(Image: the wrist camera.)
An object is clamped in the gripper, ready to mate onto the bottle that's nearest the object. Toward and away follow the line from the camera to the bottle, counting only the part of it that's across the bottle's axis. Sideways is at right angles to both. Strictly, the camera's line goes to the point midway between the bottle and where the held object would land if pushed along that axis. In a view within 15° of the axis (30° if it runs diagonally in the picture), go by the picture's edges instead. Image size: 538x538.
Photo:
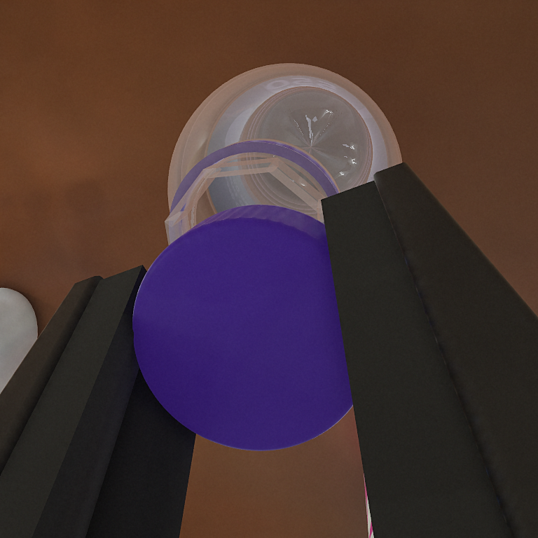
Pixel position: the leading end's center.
[262, 314]

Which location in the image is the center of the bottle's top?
[247, 247]

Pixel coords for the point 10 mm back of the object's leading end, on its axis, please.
[249, 338]

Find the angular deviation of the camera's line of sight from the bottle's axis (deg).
18

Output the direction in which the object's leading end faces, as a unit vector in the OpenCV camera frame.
[0.16, -0.23, 0.96]

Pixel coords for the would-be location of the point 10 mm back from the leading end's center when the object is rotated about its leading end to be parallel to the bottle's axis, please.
[252, 343]

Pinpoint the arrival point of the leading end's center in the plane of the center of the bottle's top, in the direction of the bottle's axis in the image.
[268, 298]

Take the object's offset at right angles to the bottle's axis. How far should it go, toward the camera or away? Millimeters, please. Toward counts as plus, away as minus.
+6 mm

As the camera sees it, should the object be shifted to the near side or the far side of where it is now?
the near side

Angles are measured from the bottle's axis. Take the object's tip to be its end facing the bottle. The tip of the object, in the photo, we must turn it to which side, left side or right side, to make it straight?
left

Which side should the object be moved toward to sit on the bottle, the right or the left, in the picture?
left

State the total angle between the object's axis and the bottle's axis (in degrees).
5
